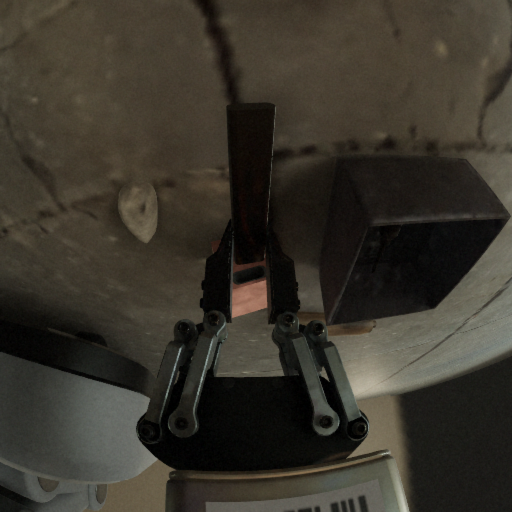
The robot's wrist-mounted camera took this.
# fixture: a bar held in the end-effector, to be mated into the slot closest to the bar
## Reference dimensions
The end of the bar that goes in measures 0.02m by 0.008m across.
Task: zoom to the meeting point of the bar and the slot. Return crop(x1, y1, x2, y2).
crop(190, 150, 330, 290)
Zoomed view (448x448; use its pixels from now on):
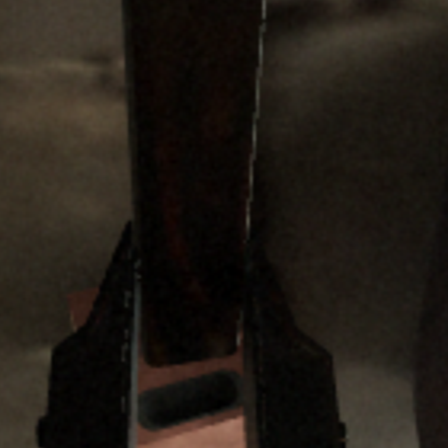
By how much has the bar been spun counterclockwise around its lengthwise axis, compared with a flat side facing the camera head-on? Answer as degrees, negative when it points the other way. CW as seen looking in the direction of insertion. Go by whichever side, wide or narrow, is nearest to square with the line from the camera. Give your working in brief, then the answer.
Across its leading end, its midline runs from [142, 354] to [237, 339]
Square to the camera, that would run from [141, 346] to [238, 347]
So it's rolled about 12° counterclockwise
Answer: 12
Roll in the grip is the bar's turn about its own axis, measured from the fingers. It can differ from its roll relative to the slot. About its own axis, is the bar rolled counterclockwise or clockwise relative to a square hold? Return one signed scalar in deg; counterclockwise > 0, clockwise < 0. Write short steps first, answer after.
Across its leading end, its midline runs from [142, 354] to [237, 339]
Square in the fingers, that would run from [141, 347] to [238, 346]
So it's rolled about 11° counterclockwise
Answer: 11
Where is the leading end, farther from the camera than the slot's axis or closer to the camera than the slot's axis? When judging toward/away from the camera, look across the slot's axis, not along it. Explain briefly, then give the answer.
Leading end at [190, 347], slot at [190, 399]
Gap along the axis ≈ 13.3 mm
Pushed straight in, it lands at [190, 383]
Its miss has a component of 16.4 px farther from the camera
Scale that way ≈ 3.89 px/mm
Offset = 16.4 / 3.89 = 4.2 mm
Answer: Farther
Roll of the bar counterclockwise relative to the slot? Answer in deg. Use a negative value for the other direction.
-6
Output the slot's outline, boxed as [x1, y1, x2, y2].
[142, 374, 238, 425]
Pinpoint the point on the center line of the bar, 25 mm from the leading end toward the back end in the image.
[190, 263]
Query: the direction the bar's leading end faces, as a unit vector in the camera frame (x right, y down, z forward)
[-0.03, 0.61, 0.79]
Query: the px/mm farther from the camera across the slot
3.9
